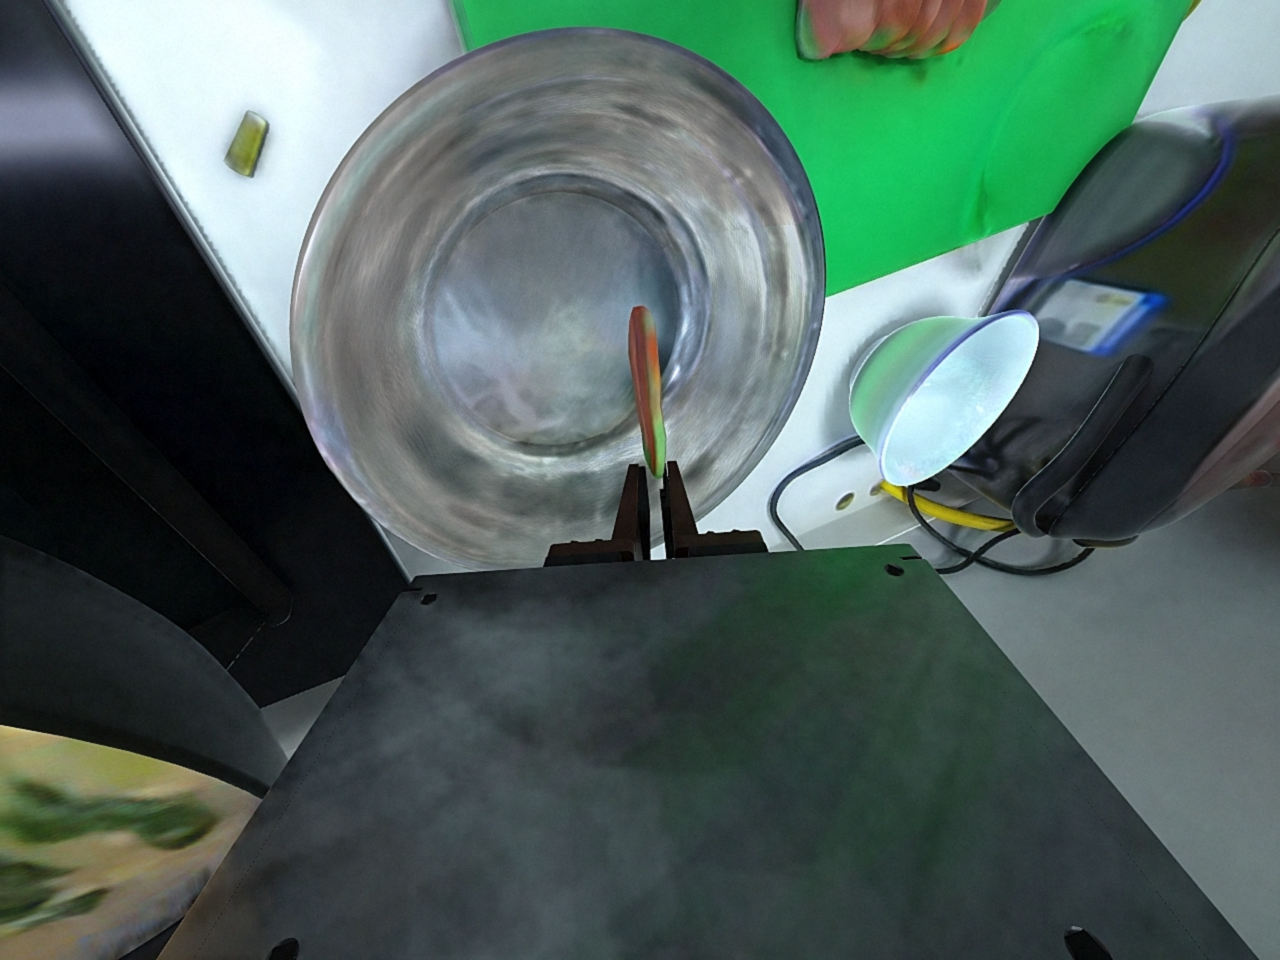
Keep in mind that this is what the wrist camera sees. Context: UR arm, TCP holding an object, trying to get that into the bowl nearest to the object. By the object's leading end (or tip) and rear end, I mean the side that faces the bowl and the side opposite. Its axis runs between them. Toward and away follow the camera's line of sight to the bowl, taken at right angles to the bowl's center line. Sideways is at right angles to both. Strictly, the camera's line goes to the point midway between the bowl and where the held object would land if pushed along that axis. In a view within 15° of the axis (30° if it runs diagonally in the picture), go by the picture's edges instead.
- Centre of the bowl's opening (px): (614,394)
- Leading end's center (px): (638,388)
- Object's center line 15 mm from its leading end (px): (648,408)
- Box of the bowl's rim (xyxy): [321, 71, 807, 566]
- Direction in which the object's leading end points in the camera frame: [-0.28, -0.66, 0.70]
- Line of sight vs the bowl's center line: 35°
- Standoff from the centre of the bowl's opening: 5 mm
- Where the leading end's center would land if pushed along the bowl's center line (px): (632,383)
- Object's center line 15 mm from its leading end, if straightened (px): (654,405)
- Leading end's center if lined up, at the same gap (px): (618,400)
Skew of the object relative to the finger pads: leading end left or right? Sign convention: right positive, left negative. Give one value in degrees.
-16
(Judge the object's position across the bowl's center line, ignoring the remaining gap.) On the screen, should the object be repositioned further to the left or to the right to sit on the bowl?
It should be repositioned further to the left.
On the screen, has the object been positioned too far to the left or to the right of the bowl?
It has been positioned too far to the right.
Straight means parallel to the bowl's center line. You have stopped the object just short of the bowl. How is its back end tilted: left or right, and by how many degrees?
Left, 9°
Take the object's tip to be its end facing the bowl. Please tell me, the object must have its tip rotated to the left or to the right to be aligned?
To the left.
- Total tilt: 9°
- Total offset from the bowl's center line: 9 mm
